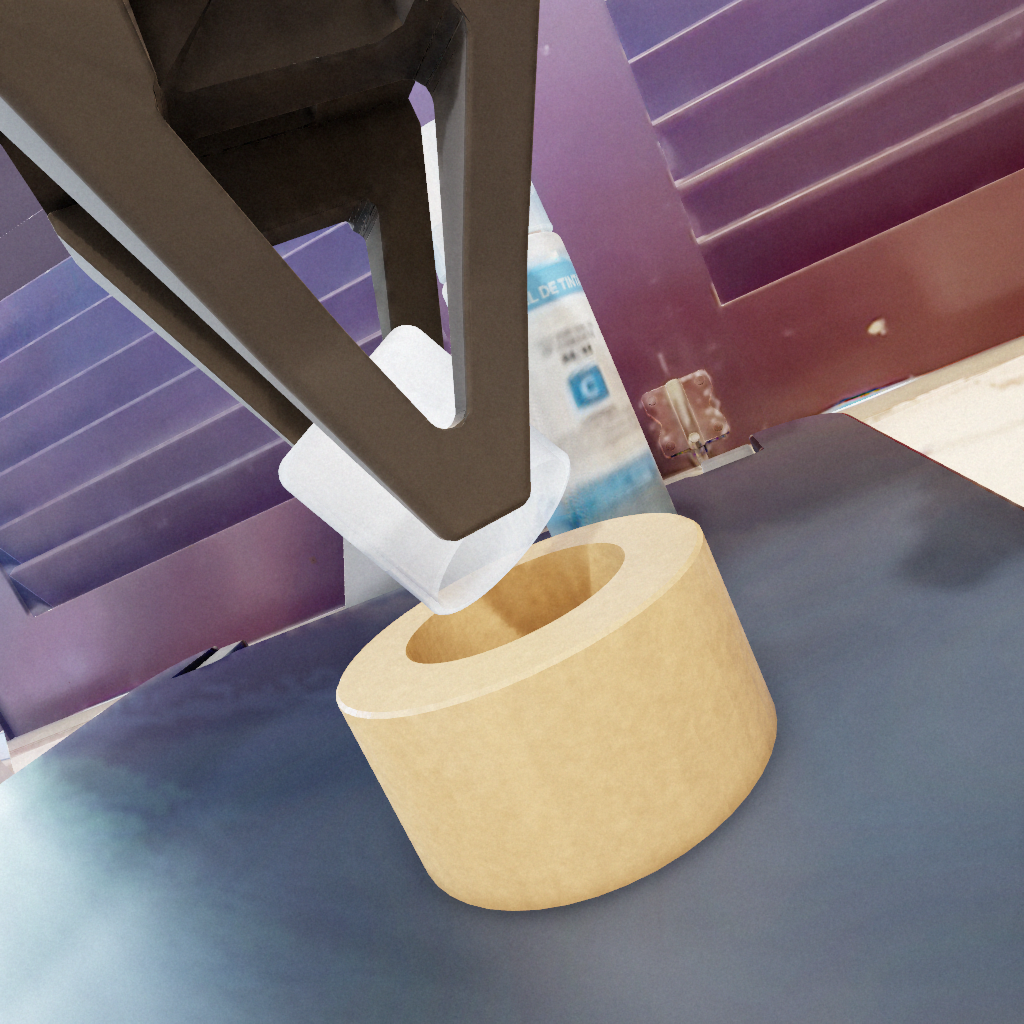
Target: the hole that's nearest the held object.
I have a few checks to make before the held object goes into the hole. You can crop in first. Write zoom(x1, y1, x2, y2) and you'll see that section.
zoom(360, 410, 760, 810)
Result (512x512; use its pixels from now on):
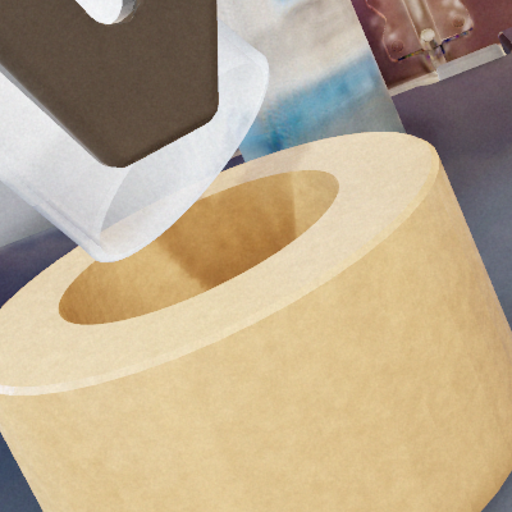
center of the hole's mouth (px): [196, 240]
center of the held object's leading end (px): [178, 155]
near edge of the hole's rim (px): [216, 286]
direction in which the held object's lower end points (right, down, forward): [0.73, 0.62, 0.28]
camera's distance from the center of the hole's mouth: 11.8 cm
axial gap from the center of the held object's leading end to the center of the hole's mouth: 9.8 mm
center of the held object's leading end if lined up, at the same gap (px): [165, 173]
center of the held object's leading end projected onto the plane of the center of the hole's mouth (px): [208, 219]
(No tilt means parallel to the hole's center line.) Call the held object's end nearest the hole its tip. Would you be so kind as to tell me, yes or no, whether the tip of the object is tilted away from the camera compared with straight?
Yes
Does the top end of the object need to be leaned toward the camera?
No
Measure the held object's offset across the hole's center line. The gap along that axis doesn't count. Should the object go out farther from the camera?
No
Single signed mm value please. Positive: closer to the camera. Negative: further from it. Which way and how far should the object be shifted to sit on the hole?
6.9
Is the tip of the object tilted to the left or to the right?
The tip is tilted to the right.
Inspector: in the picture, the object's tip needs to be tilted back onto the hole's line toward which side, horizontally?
Left
